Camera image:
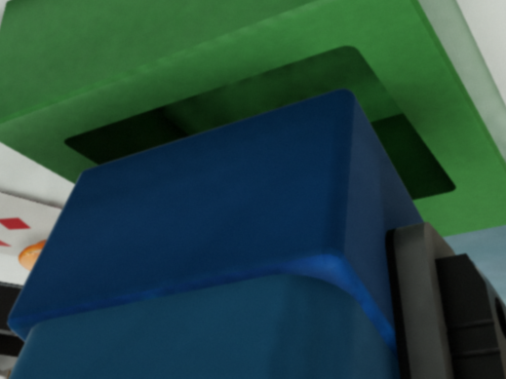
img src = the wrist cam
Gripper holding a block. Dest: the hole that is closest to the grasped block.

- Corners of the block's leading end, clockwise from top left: [79, 167], [350, 80], [465, 292], [224, 332]
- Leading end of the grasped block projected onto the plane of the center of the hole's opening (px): [272, 170]
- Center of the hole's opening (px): [272, 167]
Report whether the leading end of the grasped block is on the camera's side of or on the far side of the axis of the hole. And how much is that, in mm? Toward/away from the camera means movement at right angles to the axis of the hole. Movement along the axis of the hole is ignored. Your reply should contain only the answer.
Far side, 1.9 mm
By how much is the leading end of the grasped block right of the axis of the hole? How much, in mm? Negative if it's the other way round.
0.2
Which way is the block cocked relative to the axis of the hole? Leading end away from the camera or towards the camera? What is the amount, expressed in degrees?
Away, 18 deg
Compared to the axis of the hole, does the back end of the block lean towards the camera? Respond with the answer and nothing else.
Yes
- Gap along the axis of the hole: 14.7 mm
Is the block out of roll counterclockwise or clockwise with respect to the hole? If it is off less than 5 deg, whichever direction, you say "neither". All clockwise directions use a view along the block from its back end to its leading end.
neither
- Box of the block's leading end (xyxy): [79, 80, 465, 332]
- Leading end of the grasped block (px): [274, 231]
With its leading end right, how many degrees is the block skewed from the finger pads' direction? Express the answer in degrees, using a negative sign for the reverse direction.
0
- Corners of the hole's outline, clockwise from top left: [59, 140], [352, 42], [458, 190], [223, 242]
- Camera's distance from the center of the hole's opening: 15.4 cm
